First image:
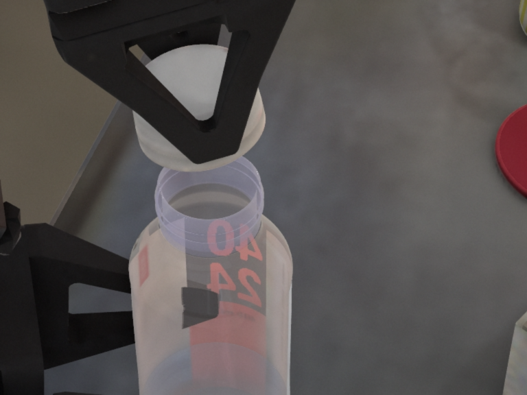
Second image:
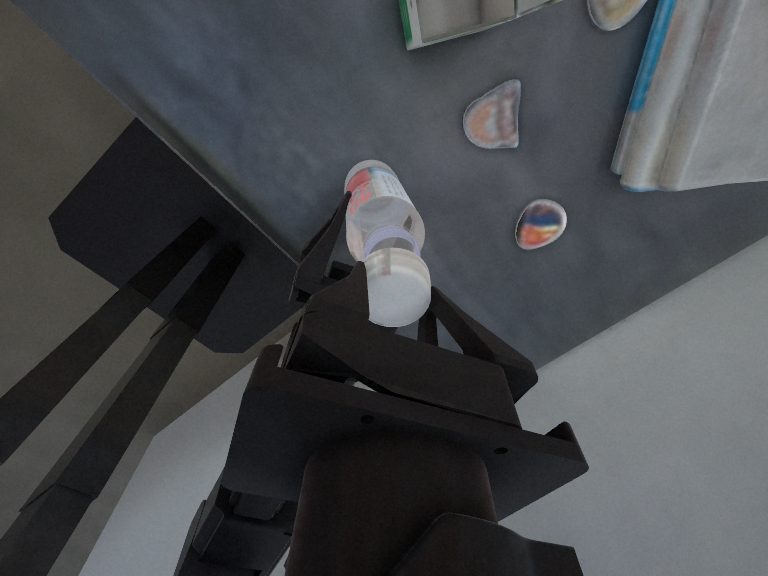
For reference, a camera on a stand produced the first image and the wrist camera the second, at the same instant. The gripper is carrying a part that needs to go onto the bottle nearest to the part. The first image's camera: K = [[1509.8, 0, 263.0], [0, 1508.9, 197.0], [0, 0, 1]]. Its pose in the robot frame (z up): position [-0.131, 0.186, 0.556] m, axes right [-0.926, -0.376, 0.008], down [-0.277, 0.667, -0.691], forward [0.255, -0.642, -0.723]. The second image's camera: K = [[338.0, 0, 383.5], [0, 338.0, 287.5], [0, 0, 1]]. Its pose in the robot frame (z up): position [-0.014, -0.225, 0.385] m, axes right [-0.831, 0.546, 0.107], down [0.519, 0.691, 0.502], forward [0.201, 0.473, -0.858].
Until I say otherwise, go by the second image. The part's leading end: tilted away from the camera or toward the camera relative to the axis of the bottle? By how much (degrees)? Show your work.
If it were straight, the part would be seen about 30° from end-on
It's seen about 35° from end-on
Its tail end leans 35 - 30 = 5° away from the camera, so its leading end points toward the camera
Answer: Toward, 5°

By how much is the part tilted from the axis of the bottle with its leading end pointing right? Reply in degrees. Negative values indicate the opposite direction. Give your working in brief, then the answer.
Leading end at (392, 278)
20 mm back along its center line: (393, 300)
If it were straight, that would be at (397, 297)
The difference has a component of 5.3 px left
At about 1.92 px/mm, that's 5.3 / 1.92 = 2.8 mm
Its tail end leans asin(2.8 / 20) = 8° that way, so its leading end points right
Answer: 8

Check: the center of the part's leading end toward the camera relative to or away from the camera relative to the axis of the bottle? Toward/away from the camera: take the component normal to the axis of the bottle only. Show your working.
The second image: leading end at (392, 278), bottle at (393, 261)
The first image: leading end at (202, 129), bottle at (209, 183)
Let g be the gap along the axis, d the offset away from the second image's camera, and s the offset to the right in the second image
s ≈ -3.2 mm
In the second image it looks 9.3 mm out along the axis: 0.45 g + 0.89 d + 0.01 s = 9.3
In the first image it looks 17.6 mm out along the axis: 0.7 g - 0.52 d - 0.49 s = 17.6
Solving: g = 22.3 mm, d = -0.8 mm
Answer: Toward

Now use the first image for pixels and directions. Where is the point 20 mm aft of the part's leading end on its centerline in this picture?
(191, 82)

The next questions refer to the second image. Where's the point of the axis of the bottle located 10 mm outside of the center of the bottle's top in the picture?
(395, 268)

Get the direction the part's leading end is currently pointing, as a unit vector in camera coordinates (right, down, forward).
[0.01, -0.60, 0.80]

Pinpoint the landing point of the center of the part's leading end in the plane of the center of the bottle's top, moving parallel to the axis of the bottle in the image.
(388, 261)

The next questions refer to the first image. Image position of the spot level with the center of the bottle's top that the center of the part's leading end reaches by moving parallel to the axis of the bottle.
(203, 177)

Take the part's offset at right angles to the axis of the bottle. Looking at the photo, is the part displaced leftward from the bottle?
Yes
